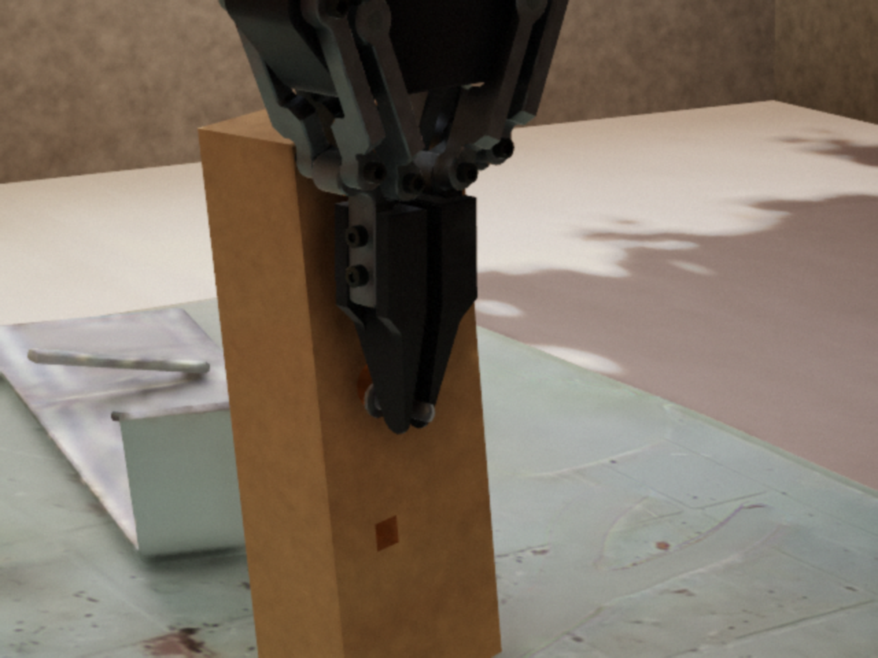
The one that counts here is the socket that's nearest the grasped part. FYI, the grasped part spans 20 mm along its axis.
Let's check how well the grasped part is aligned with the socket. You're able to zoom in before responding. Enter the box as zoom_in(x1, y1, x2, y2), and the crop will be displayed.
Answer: zoom_in(290, 300, 460, 470)
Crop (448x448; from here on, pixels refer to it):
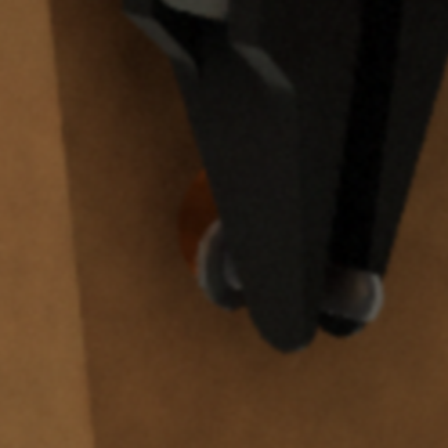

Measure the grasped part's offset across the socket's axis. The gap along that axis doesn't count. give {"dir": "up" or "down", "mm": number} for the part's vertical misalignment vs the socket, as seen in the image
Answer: {"dir": "down", "mm": 3.4}

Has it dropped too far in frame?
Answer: Yes

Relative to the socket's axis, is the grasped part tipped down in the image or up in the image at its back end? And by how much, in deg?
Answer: 0°

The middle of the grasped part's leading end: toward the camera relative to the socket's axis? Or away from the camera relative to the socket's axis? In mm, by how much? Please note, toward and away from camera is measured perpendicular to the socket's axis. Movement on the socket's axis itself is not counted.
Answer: 3.9 mm toward

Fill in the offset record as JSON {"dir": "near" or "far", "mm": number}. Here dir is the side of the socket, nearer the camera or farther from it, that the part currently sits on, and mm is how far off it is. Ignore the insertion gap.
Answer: {"dir": "near", "mm": 3.9}

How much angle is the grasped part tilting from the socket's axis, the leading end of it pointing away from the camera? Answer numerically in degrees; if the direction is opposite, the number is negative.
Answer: 0
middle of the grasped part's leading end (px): (219, 258)
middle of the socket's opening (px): (219, 222)
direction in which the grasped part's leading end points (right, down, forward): [-0.70, -0.17, 0.69]

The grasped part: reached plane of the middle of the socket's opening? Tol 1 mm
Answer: no
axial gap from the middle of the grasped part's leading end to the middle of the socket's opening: 5.1 mm
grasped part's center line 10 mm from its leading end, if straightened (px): (289, 277)
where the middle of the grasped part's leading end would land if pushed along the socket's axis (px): (183, 248)
